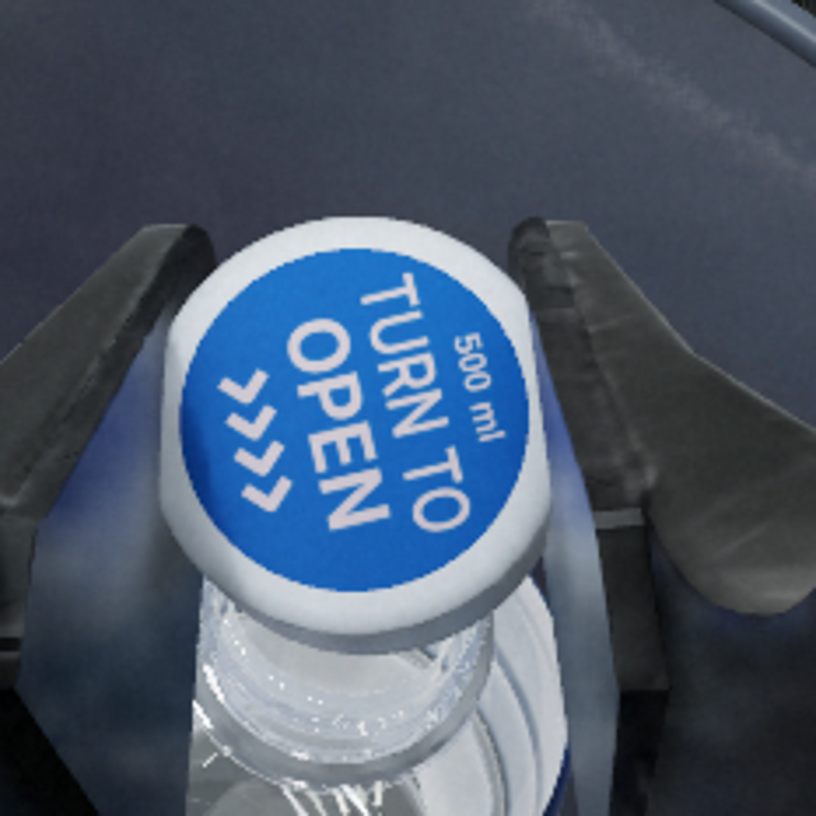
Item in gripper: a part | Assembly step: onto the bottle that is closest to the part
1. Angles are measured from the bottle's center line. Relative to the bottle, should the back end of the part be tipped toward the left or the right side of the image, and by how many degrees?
Toward the right side, 5.6 degrees

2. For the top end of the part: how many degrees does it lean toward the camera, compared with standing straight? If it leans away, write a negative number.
+12.7°

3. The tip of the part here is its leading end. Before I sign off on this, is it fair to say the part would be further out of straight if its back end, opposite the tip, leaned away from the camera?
No

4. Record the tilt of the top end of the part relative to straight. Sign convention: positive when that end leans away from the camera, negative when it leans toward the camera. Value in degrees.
-12.7°

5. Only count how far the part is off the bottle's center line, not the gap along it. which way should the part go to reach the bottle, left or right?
right

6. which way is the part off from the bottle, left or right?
left

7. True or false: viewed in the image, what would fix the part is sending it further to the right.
True

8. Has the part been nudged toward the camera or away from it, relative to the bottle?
Away from it

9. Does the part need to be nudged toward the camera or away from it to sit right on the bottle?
Toward it
